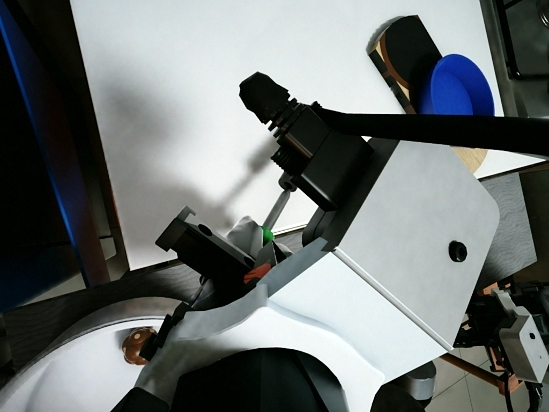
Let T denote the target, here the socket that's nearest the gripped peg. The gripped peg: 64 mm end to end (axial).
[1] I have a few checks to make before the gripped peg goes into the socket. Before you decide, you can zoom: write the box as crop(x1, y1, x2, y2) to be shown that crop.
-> crop(230, 150, 330, 250)
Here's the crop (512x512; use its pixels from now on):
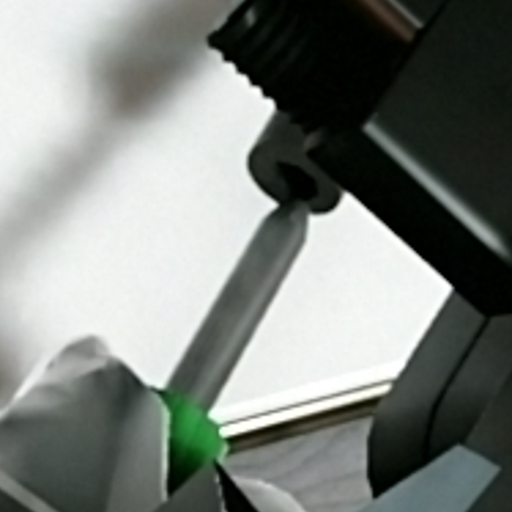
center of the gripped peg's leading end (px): (298, 204)
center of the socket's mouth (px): (292, 181)
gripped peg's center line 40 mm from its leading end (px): (171, 426)
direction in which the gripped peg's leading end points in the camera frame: [0.45, -0.77, 0.45]
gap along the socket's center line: 1.8 mm
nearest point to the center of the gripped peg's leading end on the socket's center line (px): (287, 190)
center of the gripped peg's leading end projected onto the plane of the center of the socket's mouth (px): (303, 195)
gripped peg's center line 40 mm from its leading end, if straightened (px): (173, 427)
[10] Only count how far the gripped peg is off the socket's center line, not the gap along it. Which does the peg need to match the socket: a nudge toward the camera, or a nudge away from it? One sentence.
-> It needs a nudge toward the camera.
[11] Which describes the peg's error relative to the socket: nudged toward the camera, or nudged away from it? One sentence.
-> It's nudged away from the camera.
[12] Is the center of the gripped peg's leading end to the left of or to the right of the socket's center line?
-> right
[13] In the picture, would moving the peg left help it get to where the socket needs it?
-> Yes
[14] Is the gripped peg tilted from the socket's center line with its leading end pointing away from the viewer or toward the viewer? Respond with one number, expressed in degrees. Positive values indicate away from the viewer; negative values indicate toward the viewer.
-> 0
